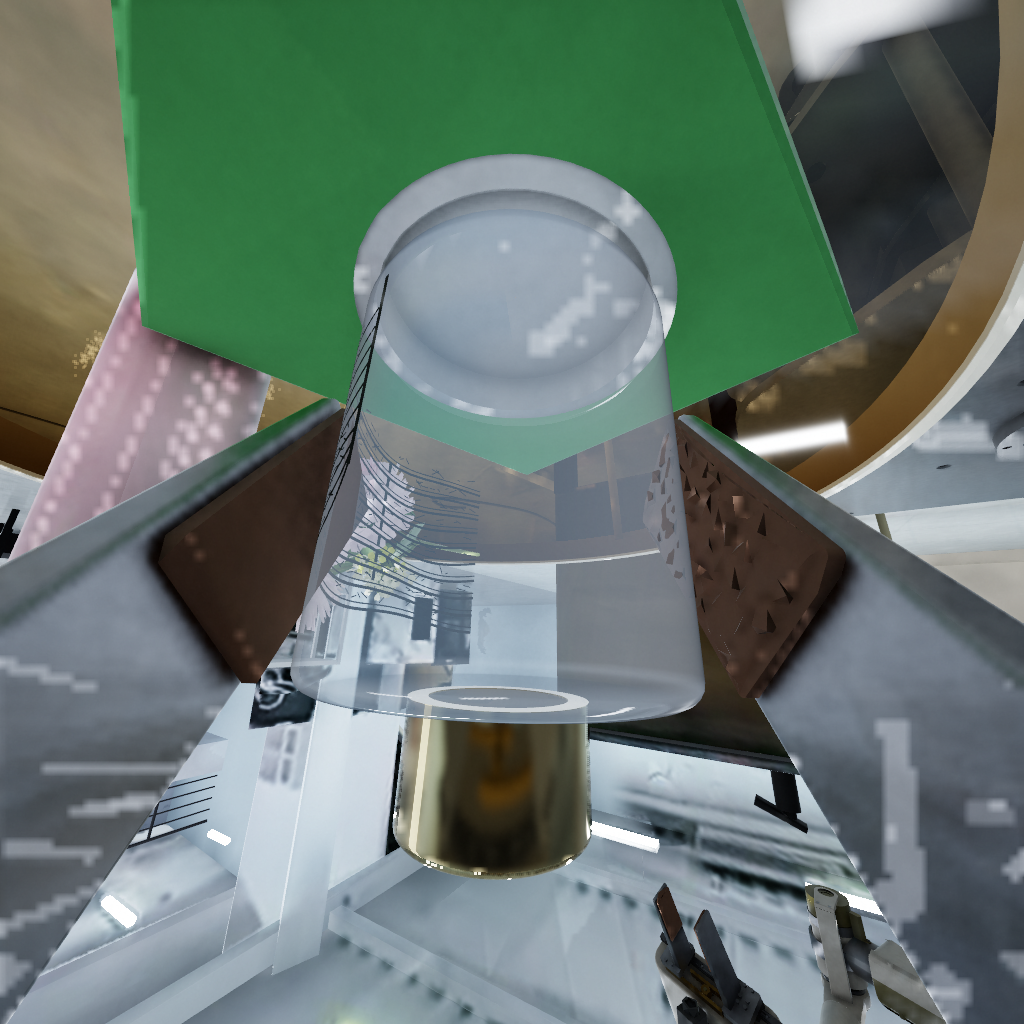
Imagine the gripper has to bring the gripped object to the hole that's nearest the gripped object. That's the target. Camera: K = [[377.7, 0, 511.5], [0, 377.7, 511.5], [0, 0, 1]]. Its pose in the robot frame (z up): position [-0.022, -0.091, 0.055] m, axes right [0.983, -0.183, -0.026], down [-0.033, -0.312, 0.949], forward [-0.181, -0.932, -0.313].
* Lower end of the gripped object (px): (513, 350)
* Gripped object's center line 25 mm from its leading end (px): (509, 442)
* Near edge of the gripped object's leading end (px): (518, 203)
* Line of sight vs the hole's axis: 47°
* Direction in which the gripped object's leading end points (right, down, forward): [0.04, -0.94, 0.33]
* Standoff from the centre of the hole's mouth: 8.0 mm
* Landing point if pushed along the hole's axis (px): (514, 324)
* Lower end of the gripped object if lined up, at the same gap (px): (513, 361)
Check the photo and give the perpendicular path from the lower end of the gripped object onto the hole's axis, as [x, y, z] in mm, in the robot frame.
[-0.7, -3.7, 0.0]
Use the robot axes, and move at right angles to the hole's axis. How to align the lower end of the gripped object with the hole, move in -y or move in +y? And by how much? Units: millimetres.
3.7 mm -y
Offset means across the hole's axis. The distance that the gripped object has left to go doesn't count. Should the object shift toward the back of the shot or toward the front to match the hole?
Toward the back
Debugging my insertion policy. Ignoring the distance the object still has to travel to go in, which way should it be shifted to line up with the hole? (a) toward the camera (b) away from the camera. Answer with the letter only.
b
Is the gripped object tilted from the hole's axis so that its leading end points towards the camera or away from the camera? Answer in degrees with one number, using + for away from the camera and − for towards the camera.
1
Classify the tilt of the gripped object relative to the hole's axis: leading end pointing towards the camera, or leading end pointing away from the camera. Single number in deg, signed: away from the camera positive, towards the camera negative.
1
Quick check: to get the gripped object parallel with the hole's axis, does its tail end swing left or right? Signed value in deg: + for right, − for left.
1
